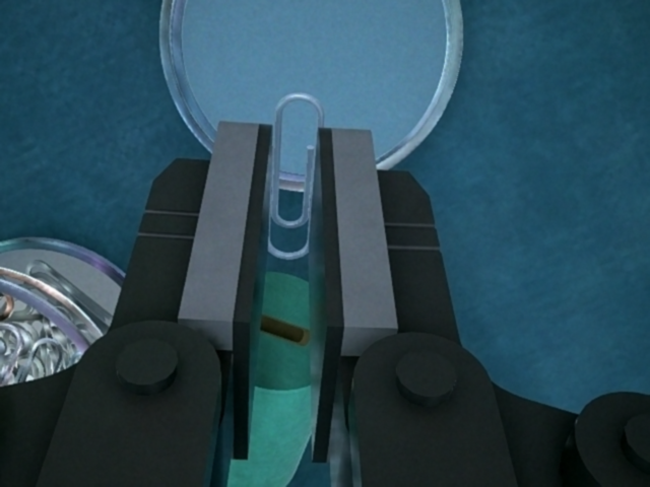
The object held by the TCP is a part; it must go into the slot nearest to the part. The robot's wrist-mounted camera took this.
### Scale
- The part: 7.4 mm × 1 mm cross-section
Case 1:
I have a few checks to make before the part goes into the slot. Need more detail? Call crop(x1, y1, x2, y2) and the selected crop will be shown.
crop(140, 40, 520, 420)
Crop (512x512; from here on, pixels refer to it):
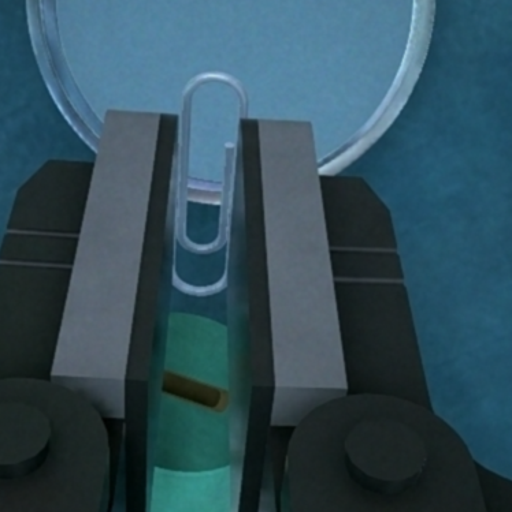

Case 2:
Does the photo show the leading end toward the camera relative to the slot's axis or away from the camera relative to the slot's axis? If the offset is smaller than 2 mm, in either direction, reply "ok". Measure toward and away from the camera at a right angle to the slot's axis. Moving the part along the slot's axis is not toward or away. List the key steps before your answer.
Leading end at (198, 294), slot at (182, 387)
Gap along the axis ≈ 11.8 mm
Pushed straight in, it lands at (180, 358)
Its miss has a component of 27.3 px away from the camera
Scale that way ≈ 6.8 px/mm
Offset = 27.3 / 6.8 = 4.0 mm
So: Away

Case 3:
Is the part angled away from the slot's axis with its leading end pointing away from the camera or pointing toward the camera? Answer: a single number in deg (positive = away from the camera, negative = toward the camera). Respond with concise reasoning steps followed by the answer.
If it were straight, the part would be seen about 42° from end-on
It's seen about 48° from end-on
Its rear end leans 48 - 42 = 6° away from the camera, so its leading end points toward the camera
So: -6

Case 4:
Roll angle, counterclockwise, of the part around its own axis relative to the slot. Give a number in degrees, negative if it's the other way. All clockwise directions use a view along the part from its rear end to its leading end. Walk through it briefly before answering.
Across its leading end, its midline runs from (171, 292) to (225, 296)
Matched to the slot, that would run from (172, 288) to (224, 300)
So it's rolled about 13° counterclockwise
So: 13

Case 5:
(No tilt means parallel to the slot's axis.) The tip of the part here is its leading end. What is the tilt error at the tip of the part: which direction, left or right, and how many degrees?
Right, 9°

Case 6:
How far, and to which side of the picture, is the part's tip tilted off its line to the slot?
9° to the right

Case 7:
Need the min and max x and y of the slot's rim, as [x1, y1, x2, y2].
[141, 365, 222, 409]

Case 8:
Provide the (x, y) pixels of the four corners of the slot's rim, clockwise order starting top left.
(148, 365), (222, 391), (216, 409), (141, 383)

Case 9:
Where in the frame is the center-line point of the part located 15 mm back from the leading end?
(204, 184)

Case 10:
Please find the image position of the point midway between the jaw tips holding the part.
(203, 236)

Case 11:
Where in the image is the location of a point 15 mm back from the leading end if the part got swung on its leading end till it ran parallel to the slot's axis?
(225, 197)
